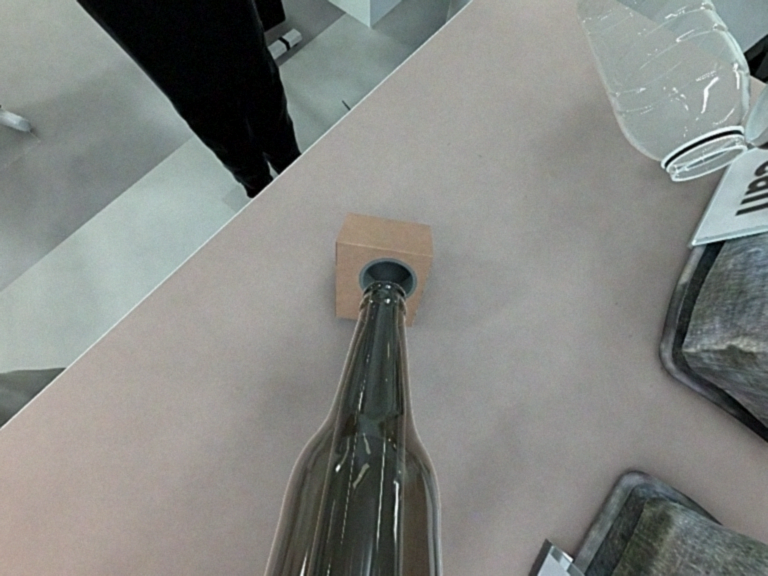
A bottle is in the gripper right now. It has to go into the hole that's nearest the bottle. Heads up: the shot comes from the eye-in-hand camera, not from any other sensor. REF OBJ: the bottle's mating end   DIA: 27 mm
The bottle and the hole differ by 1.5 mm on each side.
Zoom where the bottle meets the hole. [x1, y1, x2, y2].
[270, 190, 510, 430]
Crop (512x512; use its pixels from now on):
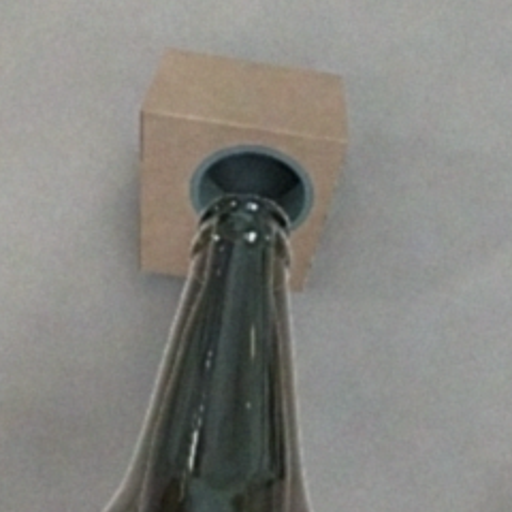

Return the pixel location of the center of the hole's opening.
(251, 196)

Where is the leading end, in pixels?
(244, 223)

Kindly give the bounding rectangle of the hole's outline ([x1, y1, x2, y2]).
[198, 152, 305, 235]

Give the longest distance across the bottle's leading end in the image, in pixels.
91

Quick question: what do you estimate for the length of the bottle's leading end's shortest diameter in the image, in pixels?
61

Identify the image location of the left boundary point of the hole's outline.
(197, 190)

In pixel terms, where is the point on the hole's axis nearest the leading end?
(250, 206)

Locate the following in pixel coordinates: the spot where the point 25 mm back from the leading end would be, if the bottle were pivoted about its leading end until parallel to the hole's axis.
(236, 292)

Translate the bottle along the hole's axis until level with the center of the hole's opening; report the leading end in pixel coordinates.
(245, 213)

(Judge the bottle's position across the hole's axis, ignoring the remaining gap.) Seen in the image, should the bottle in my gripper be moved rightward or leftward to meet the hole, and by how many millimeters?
Rightward, 1 mm

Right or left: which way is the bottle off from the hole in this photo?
It's off to the left.

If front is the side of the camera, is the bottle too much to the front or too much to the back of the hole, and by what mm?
Too much to the back, 6 mm.

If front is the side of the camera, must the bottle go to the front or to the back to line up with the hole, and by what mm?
To the front, 6 mm.

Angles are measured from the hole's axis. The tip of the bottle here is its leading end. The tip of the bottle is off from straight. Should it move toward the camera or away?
away

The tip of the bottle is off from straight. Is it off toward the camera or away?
toward

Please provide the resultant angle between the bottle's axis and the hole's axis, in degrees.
5
